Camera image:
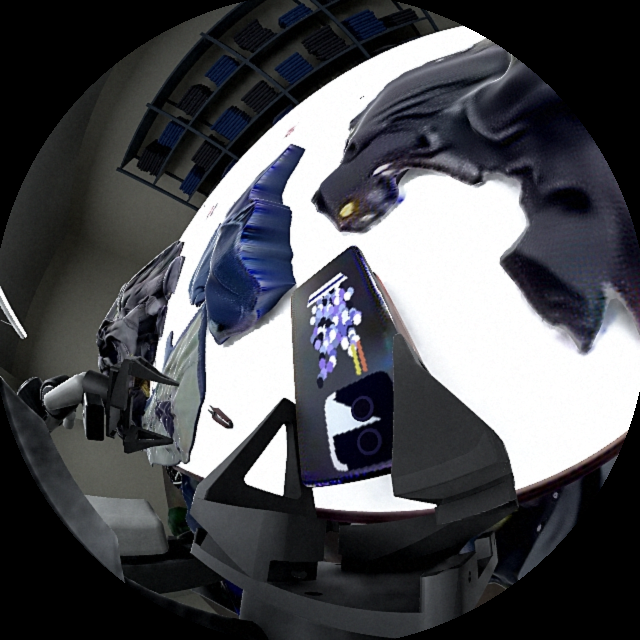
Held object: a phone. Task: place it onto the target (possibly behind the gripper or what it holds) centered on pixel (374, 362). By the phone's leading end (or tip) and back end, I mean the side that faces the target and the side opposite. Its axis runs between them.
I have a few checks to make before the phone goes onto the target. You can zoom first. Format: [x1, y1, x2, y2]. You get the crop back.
[200, 210, 550, 560]
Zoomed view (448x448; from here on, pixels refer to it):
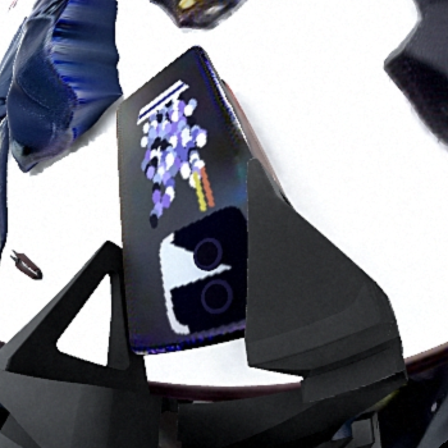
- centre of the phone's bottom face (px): (183, 176)
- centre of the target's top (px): (223, 194)
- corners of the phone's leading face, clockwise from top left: (123, 113), (205, 49), (315, 314), (144, 355)
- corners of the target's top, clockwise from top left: (151, 124), (220, 74), (323, 293), (217, 328)
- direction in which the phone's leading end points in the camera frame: [0.66, 0.46, 0.59]
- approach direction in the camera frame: [0.62, 0.28, 0.73]
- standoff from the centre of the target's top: 49 mm
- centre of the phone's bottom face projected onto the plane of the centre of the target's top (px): (225, 189)
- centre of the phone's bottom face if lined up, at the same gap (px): (181, 182)

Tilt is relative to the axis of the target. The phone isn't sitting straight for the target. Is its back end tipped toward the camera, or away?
Away

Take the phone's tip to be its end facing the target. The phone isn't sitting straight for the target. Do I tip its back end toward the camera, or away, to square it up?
Toward

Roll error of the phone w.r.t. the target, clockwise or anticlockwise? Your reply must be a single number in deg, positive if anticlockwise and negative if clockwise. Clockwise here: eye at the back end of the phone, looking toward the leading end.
0

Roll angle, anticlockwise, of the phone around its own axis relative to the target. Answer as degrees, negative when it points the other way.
0

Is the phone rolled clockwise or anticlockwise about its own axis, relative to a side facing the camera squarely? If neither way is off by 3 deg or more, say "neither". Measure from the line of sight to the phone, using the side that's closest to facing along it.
clockwise

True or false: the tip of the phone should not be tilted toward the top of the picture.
False
